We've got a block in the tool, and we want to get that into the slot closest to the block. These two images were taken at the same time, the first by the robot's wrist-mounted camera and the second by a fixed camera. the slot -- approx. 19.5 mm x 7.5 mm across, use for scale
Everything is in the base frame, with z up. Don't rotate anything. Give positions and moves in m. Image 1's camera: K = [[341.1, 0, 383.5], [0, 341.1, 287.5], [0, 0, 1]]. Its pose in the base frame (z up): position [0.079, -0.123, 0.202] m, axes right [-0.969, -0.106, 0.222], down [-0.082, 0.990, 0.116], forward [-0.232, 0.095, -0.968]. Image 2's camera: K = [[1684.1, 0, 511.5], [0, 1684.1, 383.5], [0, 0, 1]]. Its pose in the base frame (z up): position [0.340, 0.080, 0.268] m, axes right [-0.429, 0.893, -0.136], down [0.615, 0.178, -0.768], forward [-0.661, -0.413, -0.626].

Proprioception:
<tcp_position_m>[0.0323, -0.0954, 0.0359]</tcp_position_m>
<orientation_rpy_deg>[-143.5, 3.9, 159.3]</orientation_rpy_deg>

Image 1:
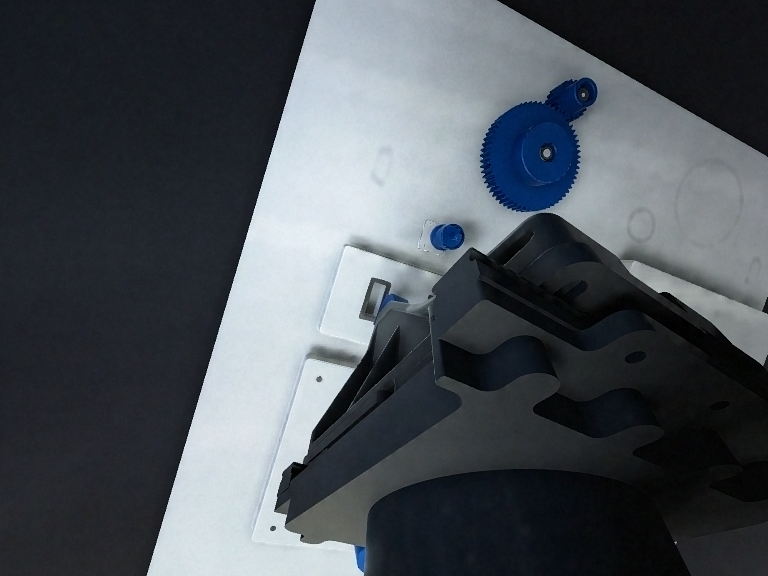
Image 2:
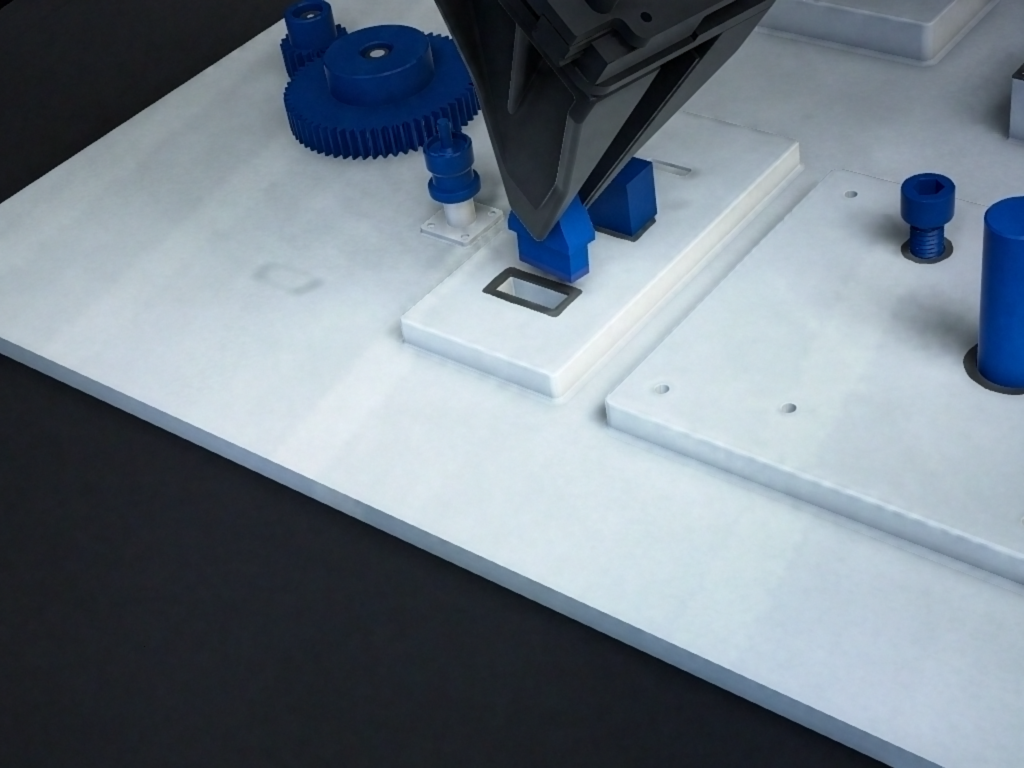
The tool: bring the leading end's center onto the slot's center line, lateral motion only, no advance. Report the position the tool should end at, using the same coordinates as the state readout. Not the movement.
[0.0373, -0.1002, 0.0359]
